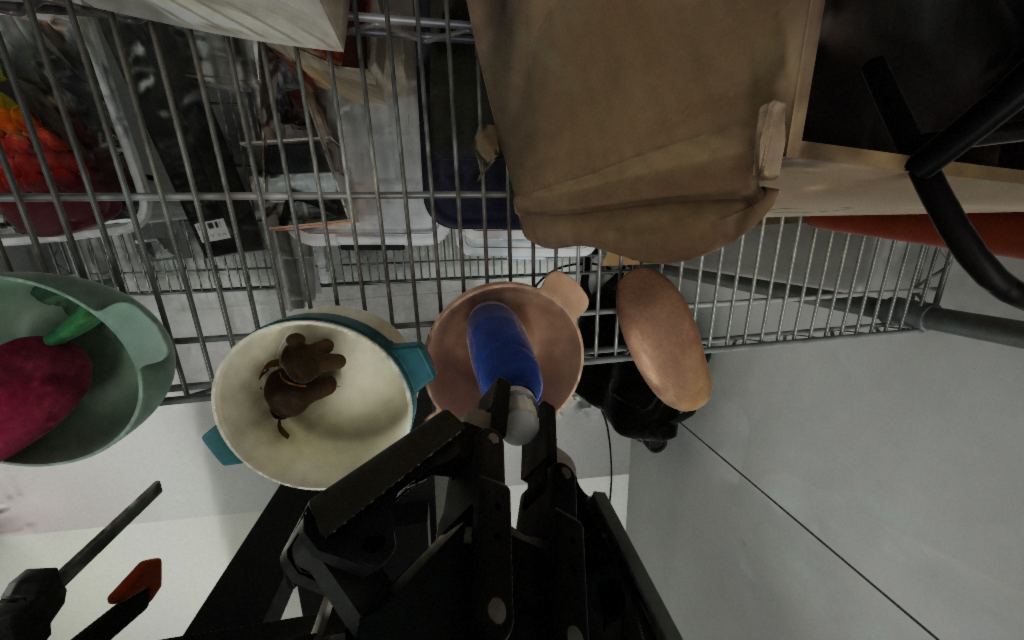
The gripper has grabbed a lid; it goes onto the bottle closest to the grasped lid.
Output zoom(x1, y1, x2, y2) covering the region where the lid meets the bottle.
zoom(460, 370, 560, 470)
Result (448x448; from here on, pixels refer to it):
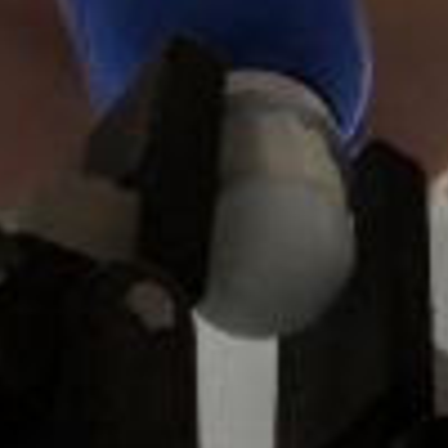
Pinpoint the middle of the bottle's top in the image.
[266, 137]
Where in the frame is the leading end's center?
[243, 164]
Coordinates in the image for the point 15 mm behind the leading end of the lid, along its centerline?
[259, 219]
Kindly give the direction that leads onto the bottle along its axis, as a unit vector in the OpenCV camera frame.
[-0.18, -0.25, 0.95]
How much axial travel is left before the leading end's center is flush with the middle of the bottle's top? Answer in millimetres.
4.5 mm
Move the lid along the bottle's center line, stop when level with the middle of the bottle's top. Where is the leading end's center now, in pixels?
[236, 146]
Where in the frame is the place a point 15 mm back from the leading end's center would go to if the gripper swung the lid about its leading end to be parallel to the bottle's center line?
[268, 229]
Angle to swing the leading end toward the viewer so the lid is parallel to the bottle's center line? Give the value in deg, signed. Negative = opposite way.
6
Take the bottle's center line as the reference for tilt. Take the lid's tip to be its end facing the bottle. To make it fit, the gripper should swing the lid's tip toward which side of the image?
Left
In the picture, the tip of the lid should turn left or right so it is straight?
left
